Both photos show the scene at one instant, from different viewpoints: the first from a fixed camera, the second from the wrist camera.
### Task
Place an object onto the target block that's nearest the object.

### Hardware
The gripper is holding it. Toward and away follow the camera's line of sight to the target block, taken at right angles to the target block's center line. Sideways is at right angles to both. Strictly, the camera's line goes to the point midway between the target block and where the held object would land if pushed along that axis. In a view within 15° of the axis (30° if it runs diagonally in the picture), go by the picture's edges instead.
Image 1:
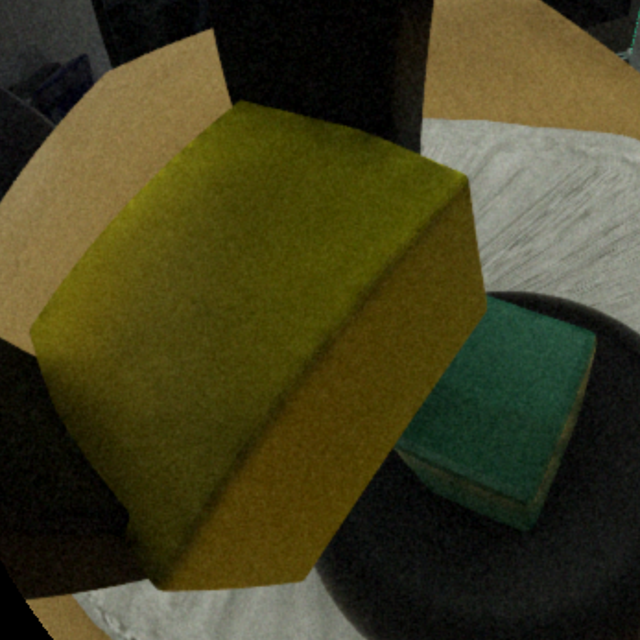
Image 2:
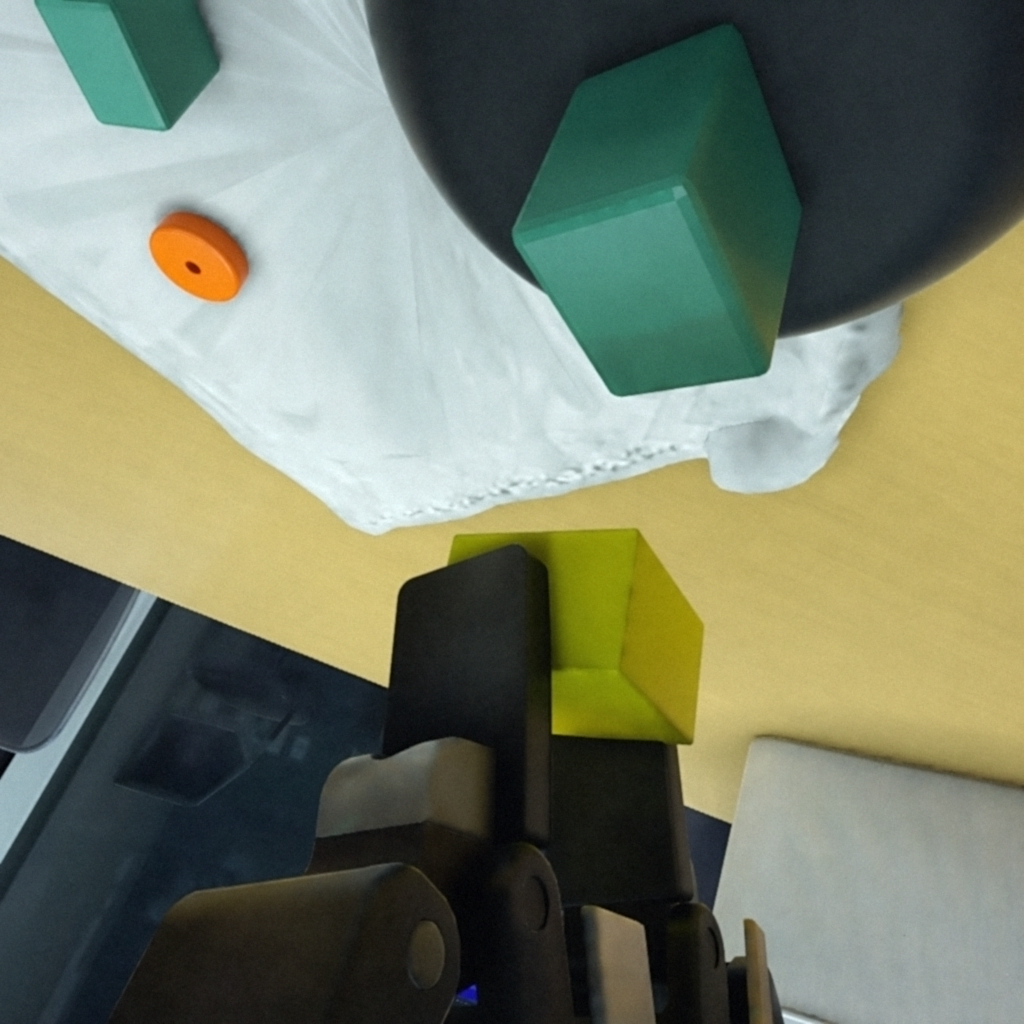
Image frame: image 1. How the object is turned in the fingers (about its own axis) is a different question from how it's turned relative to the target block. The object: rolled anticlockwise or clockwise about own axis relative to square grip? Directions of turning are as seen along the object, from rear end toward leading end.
clockwise
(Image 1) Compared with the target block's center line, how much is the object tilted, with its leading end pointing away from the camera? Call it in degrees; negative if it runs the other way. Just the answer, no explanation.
7.2
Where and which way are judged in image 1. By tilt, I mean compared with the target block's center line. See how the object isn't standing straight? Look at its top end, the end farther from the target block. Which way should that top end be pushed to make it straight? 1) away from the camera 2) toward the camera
1
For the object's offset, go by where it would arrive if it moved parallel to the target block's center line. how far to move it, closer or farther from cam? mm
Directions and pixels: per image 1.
farther, 5.1 mm
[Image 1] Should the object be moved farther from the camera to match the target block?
Yes
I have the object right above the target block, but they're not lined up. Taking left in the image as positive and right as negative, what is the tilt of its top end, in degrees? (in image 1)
4.0°
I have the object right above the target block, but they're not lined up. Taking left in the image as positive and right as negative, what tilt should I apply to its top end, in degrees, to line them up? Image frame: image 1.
-4.0°
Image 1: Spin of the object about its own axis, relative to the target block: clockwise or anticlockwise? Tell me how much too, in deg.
6.8° clockwise
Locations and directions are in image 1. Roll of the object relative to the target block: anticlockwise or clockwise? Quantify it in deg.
6.8° clockwise
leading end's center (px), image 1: [295, 367]
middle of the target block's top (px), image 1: [495, 382]
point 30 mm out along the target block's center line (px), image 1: [481, 278]
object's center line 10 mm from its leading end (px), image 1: [250, 327]
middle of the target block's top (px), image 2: [641, 311]
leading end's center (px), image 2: [585, 580]
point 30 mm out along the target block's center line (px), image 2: [591, 467]
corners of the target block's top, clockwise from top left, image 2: [505, 237], [683, 185], [770, 380], [611, 402]
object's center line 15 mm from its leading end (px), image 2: [571, 672]
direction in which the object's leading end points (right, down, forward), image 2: [0.19, -0.88, 0.43]
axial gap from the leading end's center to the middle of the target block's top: 33.9 mm
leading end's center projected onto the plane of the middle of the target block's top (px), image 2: [634, 416]
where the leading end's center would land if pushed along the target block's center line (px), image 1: [380, 462]
